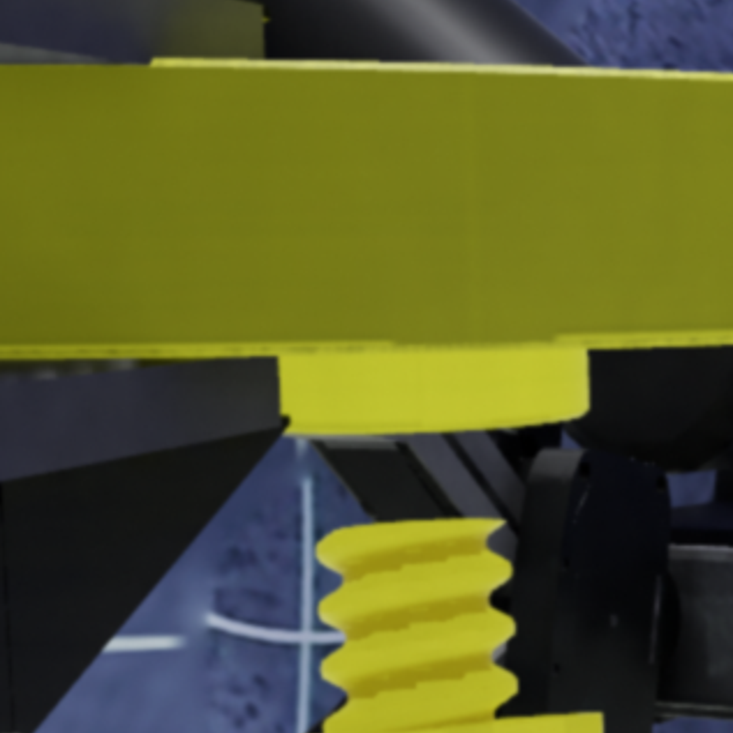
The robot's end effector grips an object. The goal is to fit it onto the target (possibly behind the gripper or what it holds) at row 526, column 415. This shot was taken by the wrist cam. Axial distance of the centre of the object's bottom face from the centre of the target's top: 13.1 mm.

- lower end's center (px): (411, 417)
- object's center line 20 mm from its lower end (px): (405, 249)
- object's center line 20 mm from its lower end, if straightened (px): (403, 253)
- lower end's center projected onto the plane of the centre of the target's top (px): (416, 526)
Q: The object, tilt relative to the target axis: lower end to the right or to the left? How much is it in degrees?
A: left, 1 degree
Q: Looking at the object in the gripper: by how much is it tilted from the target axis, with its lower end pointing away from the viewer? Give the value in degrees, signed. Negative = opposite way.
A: +12
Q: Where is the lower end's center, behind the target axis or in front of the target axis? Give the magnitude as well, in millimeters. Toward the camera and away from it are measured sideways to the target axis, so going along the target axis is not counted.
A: Hard to tell from this view: somewhere between 8.0 mm in front and 8.0 mm behind. I'd look again from closer, or from another side.
